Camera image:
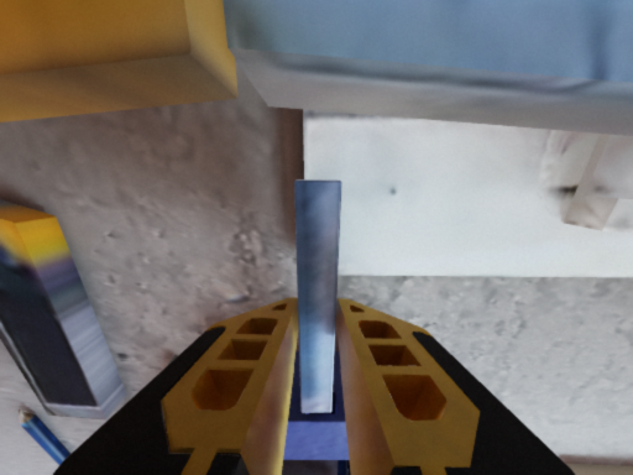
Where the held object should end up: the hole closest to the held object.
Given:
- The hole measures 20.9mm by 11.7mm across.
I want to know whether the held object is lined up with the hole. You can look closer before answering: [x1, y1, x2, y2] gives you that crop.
[250, 300, 420, 470]
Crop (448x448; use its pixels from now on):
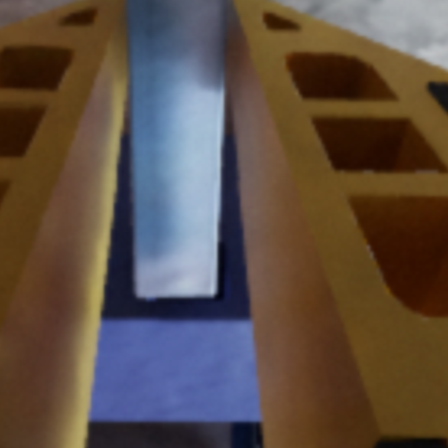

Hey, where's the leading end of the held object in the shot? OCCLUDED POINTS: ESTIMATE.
[175, 276]

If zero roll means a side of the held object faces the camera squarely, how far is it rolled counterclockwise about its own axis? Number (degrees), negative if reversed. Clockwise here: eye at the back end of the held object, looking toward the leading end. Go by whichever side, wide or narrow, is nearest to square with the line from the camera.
1.4

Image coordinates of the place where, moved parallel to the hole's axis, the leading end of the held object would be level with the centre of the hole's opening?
[175, 310]

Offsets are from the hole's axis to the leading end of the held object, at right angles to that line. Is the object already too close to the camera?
Yes

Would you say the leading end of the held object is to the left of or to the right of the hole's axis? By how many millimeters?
2.1 mm left

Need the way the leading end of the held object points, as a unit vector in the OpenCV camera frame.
[0.00, 0.95, 0.31]

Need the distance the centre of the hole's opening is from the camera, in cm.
15.7 cm

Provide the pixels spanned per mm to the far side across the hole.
4.8

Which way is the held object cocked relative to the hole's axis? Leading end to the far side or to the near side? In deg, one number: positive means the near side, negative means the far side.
0.4

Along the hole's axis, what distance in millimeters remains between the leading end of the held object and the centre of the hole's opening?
11.0 mm

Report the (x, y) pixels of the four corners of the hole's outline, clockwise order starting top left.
[142, 242], [226, 242], [230, 299], [138, 299]

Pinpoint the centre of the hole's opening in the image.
[184, 269]

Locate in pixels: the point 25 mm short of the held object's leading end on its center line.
[175, 191]
